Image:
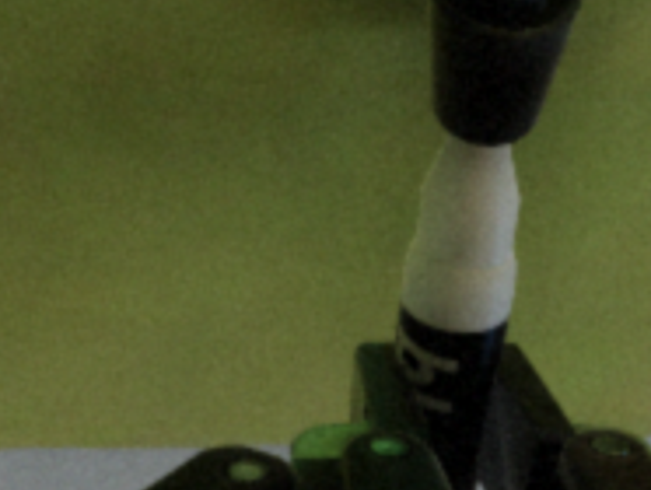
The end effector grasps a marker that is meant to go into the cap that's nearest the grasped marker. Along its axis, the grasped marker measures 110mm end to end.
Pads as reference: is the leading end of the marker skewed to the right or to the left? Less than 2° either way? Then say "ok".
ok

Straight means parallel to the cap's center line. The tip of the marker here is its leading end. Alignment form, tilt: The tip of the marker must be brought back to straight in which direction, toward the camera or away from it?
The tip must be brought back 28° toward the camera.

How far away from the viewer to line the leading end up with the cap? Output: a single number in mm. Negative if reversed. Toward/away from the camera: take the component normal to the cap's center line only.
2.3

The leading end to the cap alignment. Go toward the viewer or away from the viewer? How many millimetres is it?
away, 2.3 mm

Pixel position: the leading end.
(478, 131)

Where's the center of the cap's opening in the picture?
(485, 103)

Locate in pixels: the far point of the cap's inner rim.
(491, 65)

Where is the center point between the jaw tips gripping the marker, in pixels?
(434, 393)

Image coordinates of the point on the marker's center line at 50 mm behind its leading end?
(439, 406)

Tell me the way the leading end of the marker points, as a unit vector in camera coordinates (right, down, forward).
[0.03, -0.81, -0.59]

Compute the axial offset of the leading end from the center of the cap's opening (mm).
3.5 mm

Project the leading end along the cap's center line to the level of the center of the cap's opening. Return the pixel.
(481, 115)
